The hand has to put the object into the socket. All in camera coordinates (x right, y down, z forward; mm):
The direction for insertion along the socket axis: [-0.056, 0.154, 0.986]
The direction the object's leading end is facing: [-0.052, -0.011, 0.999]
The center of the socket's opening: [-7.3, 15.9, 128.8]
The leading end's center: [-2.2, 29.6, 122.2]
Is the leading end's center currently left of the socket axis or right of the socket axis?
right
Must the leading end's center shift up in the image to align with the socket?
yes
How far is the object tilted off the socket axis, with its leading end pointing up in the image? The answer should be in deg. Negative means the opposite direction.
9.5
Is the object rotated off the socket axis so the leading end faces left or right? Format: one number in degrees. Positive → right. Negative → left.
0.2
